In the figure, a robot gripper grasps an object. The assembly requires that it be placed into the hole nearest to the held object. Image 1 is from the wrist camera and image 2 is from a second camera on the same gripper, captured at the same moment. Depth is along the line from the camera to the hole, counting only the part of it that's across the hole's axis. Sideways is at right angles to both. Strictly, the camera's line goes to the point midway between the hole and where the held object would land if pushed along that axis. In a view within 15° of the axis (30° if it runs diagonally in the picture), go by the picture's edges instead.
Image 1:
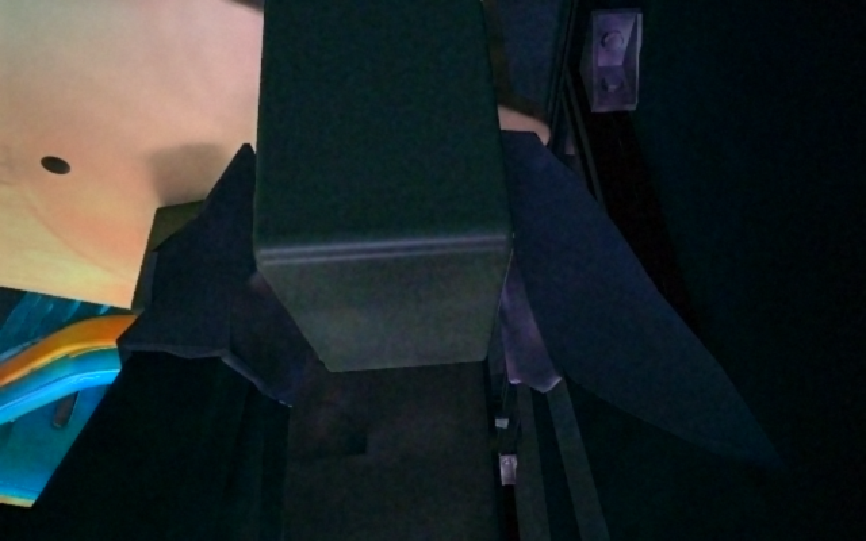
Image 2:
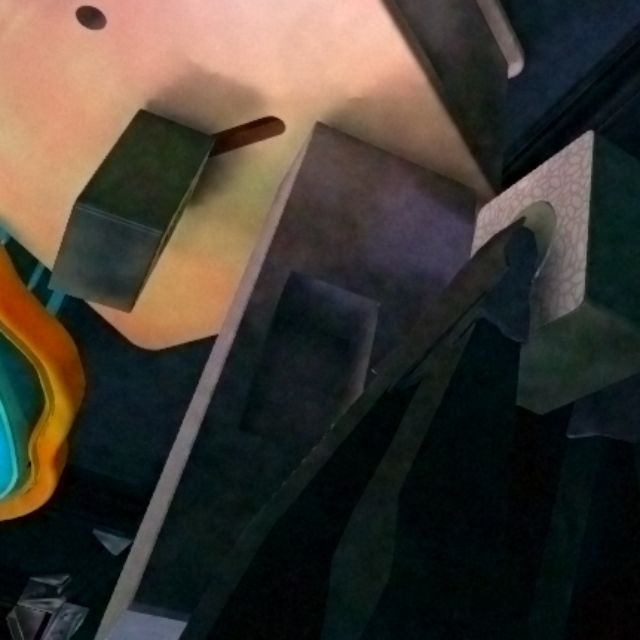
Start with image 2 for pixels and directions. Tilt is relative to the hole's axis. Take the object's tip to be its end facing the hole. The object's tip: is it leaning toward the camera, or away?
away

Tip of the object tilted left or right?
Left

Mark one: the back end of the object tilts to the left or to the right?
right

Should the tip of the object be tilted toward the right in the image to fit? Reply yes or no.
yes

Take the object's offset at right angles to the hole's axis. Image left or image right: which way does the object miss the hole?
Image right

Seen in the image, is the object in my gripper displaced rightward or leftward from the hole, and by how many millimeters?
Rightward, 24 mm
